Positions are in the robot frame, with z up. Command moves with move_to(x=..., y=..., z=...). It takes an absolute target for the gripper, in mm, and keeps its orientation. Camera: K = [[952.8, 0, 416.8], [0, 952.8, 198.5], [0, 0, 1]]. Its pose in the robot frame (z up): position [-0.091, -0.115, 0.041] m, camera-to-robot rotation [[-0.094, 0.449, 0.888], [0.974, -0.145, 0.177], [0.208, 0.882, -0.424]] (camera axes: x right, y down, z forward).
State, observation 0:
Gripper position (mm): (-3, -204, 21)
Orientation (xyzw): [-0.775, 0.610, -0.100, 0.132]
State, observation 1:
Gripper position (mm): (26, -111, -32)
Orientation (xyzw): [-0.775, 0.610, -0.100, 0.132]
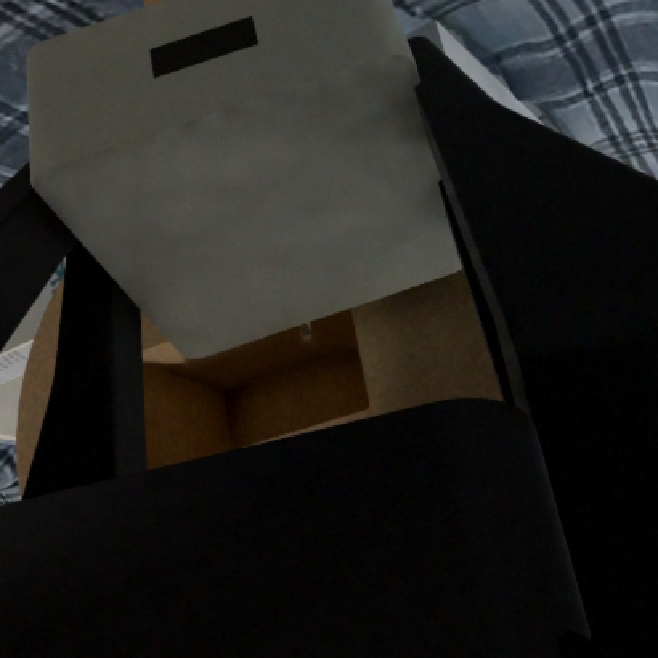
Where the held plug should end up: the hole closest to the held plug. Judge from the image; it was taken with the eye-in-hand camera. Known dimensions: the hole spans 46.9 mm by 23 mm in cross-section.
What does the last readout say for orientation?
[-0.775, 0.610, -0.100, 0.132]
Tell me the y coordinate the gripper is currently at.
-111 mm
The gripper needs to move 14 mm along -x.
move_to(x=12, y=-111, z=-32)
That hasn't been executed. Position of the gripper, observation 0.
(-3, -204, 21)
